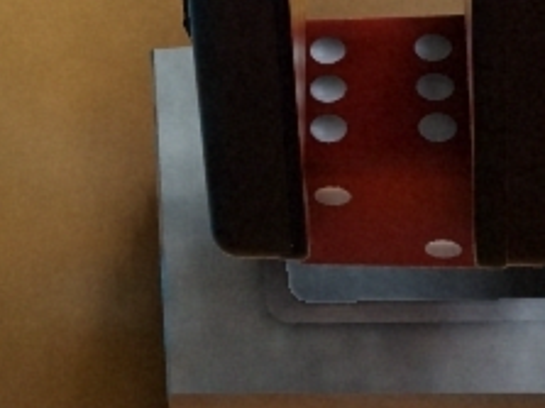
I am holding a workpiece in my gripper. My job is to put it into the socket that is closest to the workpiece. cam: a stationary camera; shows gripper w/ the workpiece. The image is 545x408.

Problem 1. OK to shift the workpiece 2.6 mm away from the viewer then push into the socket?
Not yet. Swing the workpiece's top 2 deg to the right and 3 deg toward the viewer, pivoting on its bottom. Turn it 5 deg anticlockwise, as seen from its top. Then make that move, and guide it straight in.

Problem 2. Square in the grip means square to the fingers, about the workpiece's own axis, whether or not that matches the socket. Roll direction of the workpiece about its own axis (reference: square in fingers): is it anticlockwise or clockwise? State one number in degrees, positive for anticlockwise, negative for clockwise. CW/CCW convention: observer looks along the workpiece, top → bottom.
1

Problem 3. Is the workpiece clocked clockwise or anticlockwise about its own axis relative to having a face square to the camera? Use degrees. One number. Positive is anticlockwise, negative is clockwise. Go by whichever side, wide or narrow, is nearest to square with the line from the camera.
-2
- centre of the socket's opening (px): (410, 188)
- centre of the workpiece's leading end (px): (389, 193)
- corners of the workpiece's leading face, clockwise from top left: (292, 120), (485, 118), (497, 275), (292, 269)
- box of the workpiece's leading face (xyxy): [292, 118, 497, 275]
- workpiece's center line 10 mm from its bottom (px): (384, 126)
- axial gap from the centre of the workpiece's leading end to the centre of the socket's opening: 3.5 mm
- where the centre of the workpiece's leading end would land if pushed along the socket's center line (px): (389, 213)
